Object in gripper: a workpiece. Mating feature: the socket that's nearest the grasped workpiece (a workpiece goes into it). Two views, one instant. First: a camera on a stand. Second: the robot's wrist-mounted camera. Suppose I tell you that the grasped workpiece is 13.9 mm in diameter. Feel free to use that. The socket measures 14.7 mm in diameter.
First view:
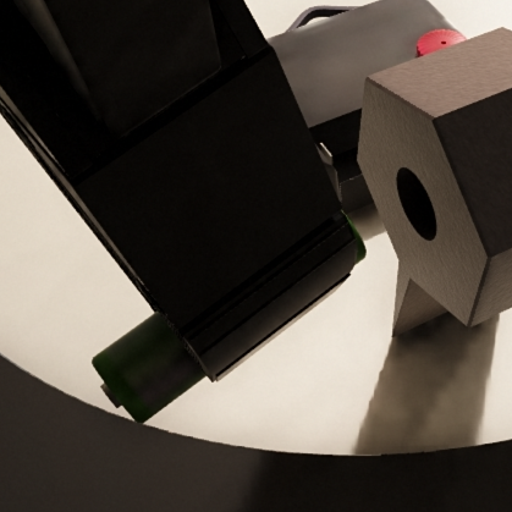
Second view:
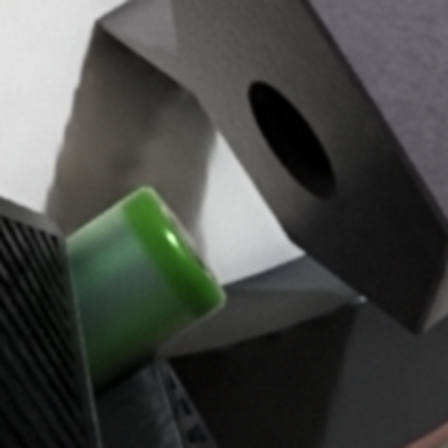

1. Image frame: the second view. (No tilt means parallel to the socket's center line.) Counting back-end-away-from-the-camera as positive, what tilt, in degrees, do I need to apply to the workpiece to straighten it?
-14.4 degrees
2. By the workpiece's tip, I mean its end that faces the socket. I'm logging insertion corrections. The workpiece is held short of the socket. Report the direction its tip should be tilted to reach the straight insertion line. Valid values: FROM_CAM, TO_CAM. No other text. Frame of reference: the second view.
FROM_CAM
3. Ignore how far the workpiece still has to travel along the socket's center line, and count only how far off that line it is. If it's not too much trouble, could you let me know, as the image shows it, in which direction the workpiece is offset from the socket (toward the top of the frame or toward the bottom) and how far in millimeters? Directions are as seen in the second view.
Toward the bottom of the frame, 2.5 mm
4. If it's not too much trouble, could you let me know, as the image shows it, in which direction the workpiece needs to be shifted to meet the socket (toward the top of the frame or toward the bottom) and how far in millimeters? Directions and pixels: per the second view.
Toward the top of the frame, 2.5 mm
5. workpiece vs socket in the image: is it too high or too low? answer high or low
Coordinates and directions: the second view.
low
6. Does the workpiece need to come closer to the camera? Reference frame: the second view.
No.
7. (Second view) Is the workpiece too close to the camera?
Yes.
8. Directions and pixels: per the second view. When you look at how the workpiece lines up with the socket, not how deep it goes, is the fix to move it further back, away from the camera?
Yes
